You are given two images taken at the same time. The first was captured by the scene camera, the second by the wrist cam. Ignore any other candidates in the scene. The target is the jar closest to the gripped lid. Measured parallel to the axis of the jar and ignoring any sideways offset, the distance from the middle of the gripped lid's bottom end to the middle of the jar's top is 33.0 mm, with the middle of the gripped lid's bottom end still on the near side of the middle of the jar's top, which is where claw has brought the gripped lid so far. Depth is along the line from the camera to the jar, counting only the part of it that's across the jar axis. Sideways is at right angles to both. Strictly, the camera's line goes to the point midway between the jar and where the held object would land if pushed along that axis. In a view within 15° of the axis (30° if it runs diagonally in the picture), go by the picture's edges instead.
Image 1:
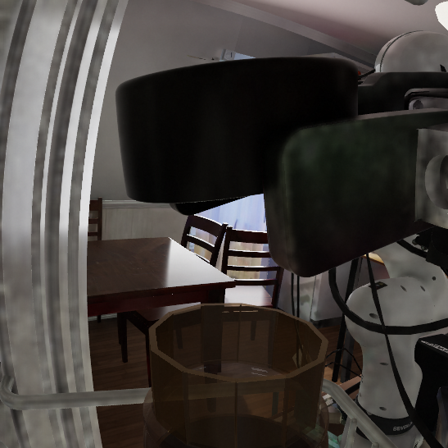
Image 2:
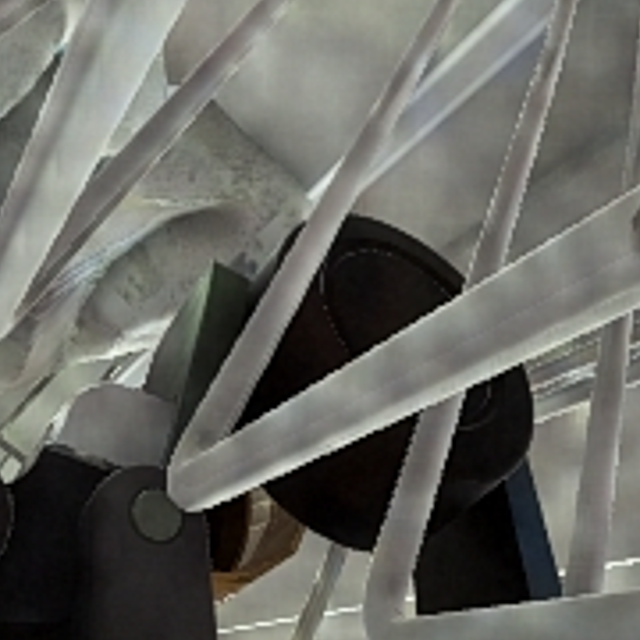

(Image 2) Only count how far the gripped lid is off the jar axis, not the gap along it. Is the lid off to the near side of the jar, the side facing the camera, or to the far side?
far

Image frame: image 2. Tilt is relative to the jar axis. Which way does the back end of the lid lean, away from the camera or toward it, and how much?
Away from the camera, 12 degrees.

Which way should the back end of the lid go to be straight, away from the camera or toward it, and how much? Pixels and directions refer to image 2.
Toward the camera, 12 degrees.

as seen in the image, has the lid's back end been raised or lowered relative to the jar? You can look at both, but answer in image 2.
it's been raised.
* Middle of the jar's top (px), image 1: [239, 334]
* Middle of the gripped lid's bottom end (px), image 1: [241, 170]
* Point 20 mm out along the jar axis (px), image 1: [248, 239]
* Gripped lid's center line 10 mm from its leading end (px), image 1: [237, 118]
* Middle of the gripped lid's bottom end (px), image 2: [338, 401]
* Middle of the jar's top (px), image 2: [227, 461]
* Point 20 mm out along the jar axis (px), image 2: [279, 431]
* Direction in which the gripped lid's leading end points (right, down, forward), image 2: [-0.52, 0.71, 0.48]
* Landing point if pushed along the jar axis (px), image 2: [243, 455]
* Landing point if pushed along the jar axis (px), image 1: [224, 331]

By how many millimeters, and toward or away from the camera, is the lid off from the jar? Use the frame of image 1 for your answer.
1 mm away from the camera.

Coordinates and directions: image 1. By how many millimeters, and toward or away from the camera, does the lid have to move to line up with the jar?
1 mm toward the camera.
